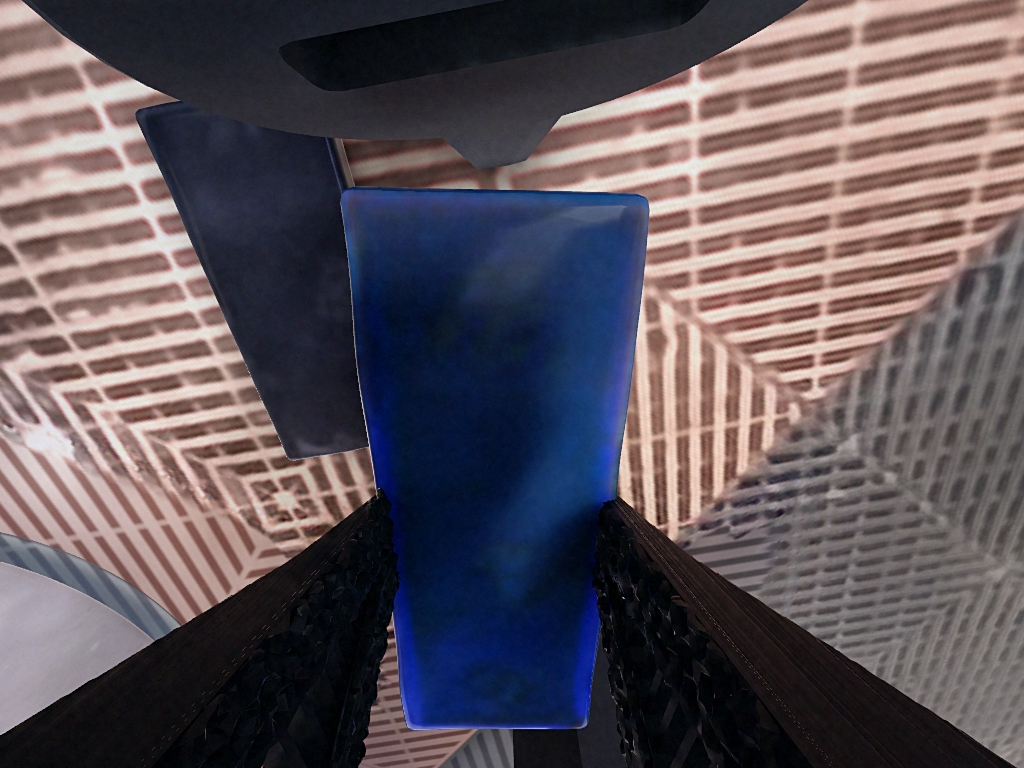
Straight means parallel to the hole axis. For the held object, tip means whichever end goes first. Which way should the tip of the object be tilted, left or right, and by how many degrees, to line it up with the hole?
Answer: Left, 10 degrees
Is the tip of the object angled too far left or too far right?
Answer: Too far right
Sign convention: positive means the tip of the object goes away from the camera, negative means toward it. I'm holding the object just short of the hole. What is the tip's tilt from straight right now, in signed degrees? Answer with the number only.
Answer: 2
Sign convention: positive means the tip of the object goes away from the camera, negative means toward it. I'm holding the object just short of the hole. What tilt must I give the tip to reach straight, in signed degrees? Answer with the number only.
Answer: -2
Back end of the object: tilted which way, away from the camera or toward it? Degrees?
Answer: Toward the camera, 2°
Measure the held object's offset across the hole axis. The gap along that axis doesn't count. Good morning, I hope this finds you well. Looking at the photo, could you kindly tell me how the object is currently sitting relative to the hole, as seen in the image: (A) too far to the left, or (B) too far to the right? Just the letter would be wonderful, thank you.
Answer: A
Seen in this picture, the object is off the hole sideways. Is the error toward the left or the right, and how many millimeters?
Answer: Toward the left, 4.8 mm
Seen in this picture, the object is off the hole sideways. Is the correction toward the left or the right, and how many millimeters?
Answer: Toward the right, 4.8 mm
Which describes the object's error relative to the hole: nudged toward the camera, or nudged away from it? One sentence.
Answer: It's nudged away from the camera.
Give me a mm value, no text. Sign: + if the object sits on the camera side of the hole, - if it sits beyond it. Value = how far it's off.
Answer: -7.7
